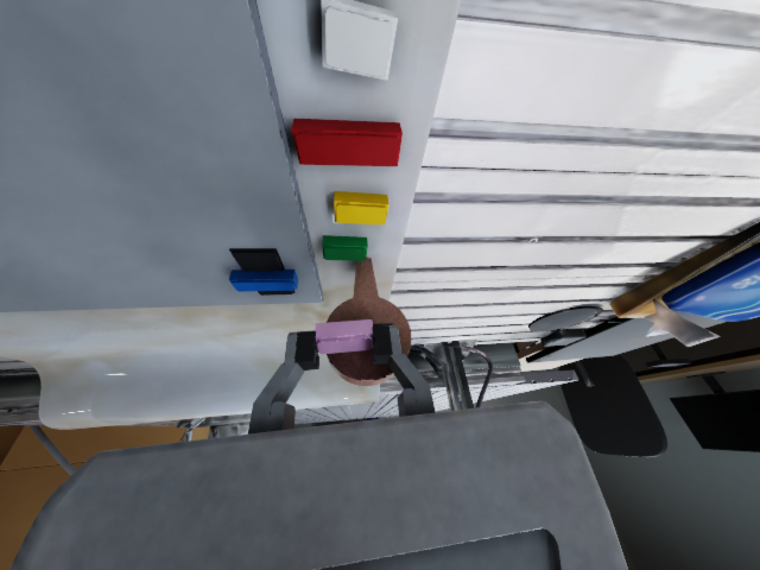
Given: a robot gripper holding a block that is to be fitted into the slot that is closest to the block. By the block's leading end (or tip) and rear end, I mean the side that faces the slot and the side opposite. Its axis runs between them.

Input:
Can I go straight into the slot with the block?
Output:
Not yet. Swing the block's rear end 12 degrees to the near side, pivoting on its leading end. Move the block 13.9 mm right and 10.9 mm to the far side. Then slide it straight in.
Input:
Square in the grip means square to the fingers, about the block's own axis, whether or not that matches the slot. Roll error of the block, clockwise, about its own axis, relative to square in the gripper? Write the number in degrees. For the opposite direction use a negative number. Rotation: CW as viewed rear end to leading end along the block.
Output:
-1
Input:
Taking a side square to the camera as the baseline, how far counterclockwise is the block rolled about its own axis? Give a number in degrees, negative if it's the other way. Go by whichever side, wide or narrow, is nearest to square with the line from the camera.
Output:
-5
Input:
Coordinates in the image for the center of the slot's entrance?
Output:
(368, 333)
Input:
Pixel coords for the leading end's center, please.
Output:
(346, 344)
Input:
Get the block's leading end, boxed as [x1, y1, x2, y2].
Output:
[318, 334, 372, 355]
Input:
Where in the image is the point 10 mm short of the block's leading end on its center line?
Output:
(345, 335)
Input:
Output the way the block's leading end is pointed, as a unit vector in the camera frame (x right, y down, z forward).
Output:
[-0.05, 0.69, 0.72]
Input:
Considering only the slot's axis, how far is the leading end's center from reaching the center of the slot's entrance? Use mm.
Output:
11.5 mm
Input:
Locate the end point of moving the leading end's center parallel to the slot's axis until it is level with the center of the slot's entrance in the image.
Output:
(346, 349)
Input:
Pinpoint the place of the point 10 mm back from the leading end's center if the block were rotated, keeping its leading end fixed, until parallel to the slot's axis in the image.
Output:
(345, 338)
